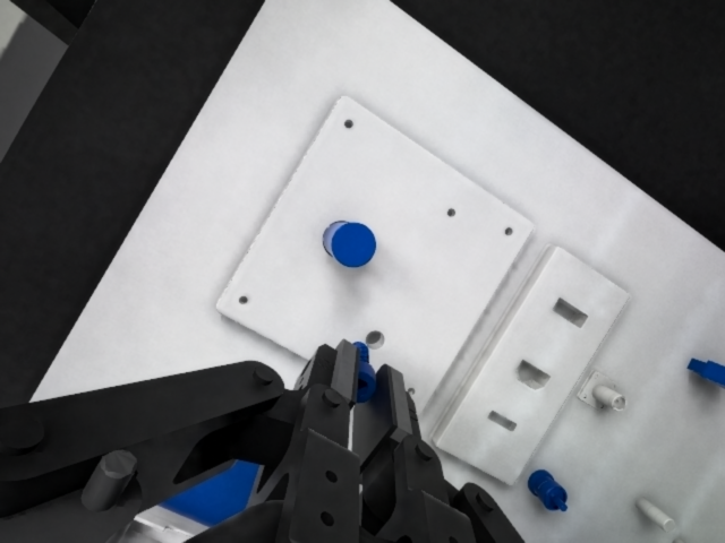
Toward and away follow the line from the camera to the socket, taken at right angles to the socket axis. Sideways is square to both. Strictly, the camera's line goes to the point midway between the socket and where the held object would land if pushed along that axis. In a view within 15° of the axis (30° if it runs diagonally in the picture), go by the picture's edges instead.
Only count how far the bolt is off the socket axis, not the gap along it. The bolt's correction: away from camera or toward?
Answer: Away from the camera.
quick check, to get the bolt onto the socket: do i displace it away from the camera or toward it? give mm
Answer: away from the camera, 8 mm
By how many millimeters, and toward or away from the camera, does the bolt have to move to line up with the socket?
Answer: 8 mm away from the camera.
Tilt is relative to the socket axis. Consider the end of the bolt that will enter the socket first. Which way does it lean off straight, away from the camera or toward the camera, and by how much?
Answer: Toward the camera, 4°
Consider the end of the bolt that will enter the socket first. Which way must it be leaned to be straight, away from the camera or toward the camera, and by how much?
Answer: Away from the camera, 4°
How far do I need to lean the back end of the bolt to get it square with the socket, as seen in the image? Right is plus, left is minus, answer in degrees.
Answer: 12°
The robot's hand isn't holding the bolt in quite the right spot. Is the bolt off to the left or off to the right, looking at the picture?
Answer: It's off to the left.
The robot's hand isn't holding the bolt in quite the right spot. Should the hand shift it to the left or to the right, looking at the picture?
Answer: It should shift it to the right.
